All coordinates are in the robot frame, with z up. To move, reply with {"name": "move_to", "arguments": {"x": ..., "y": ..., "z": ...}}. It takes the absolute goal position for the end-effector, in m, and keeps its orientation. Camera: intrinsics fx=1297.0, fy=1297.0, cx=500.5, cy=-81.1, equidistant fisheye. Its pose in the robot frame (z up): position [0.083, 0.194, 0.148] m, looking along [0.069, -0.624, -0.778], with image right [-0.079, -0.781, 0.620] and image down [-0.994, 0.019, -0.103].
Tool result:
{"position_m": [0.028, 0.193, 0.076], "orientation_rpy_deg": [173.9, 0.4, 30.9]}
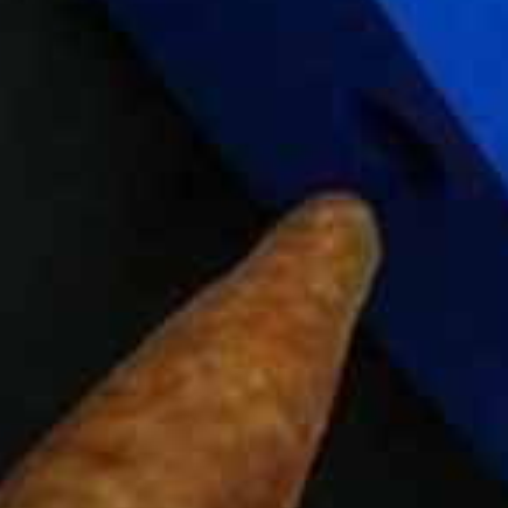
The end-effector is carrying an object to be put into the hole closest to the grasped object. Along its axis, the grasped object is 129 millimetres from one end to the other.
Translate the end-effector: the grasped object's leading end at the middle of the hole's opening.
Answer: {"name": "move_to", "arguments": {"x": 0.034, "y": 0.192, "z": 0.082}}
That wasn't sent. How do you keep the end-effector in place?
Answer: {"name": "move_to", "arguments": {"x": 0.028, "y": 0.193, "z": 0.076}}
